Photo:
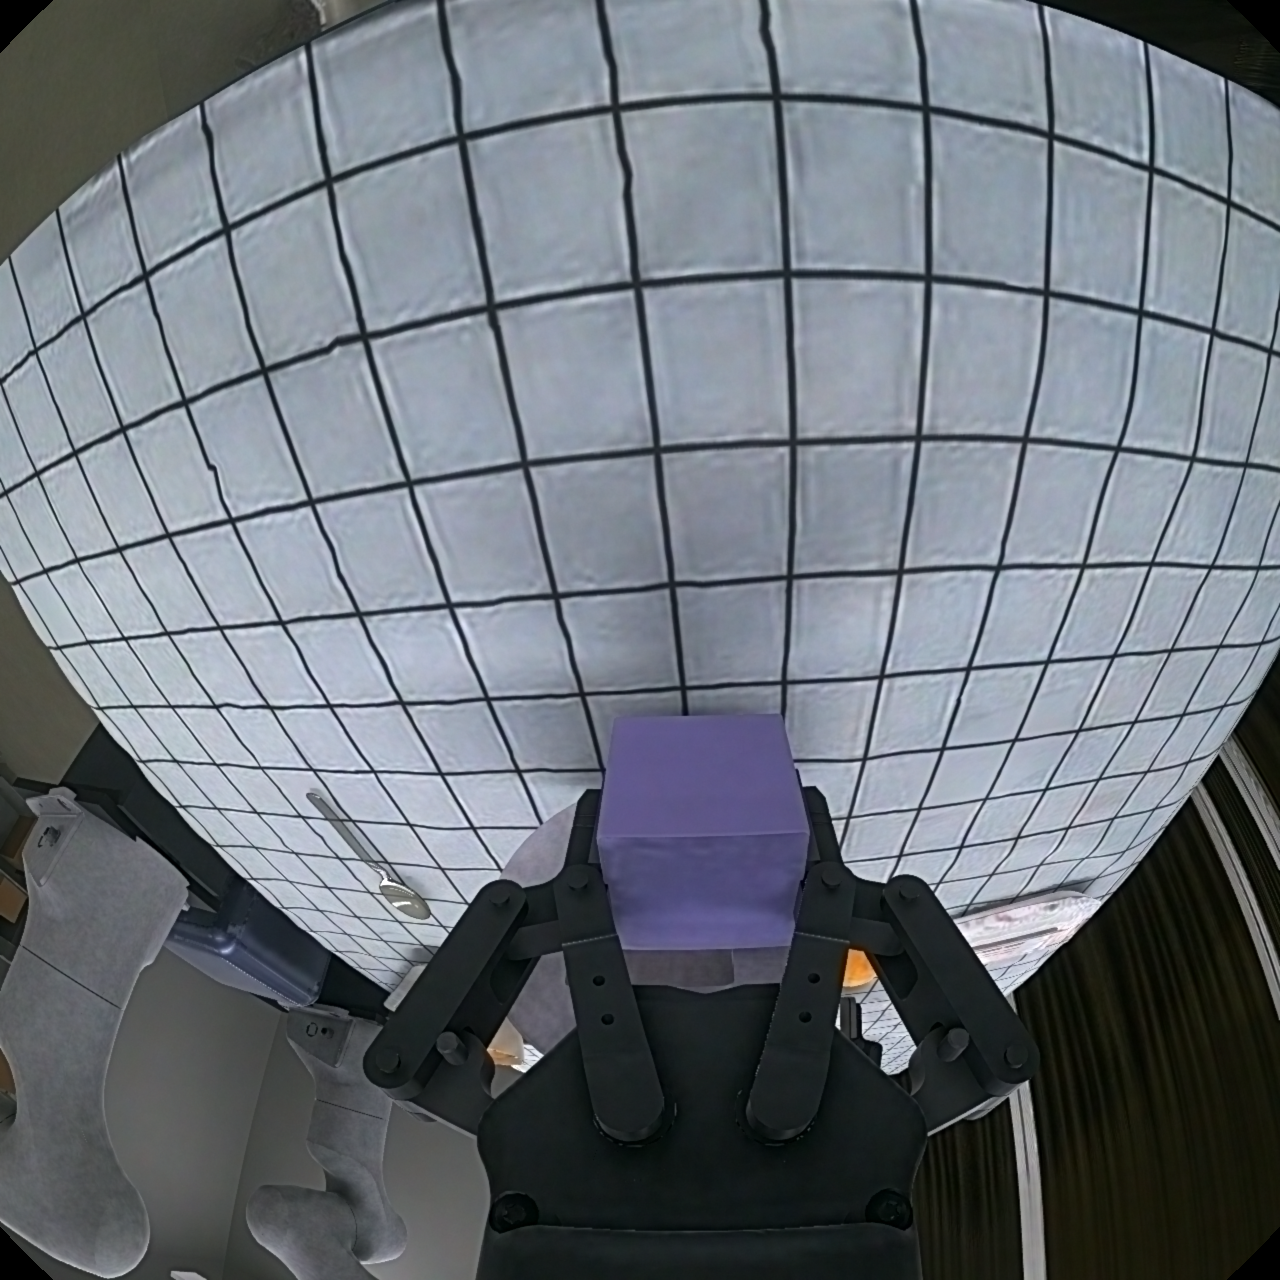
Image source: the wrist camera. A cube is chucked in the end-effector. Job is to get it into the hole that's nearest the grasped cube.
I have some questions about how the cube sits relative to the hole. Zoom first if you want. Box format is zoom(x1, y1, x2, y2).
zoom(350, 650, 900, 1200)
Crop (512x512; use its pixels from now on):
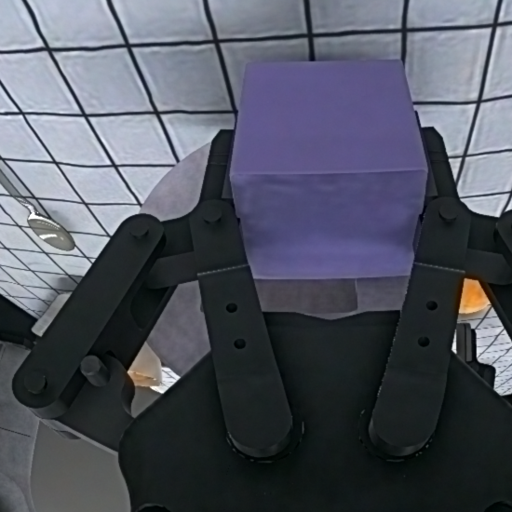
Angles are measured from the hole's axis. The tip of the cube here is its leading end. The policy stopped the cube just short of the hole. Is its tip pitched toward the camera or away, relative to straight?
Its tip is pitched toward the camera.
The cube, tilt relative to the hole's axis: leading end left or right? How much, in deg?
5.6° left
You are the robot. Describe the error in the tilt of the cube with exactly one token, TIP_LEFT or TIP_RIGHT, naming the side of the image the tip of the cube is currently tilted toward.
TIP_LEFT
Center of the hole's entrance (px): (279, 249)
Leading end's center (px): (328, 221)
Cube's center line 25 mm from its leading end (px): (329, 171)
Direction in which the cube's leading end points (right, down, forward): [0.06, 0.88, 0.47]
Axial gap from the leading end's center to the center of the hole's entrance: 15.7 mm
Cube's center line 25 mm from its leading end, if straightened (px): (324, 184)
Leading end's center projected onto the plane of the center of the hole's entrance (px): (330, 241)
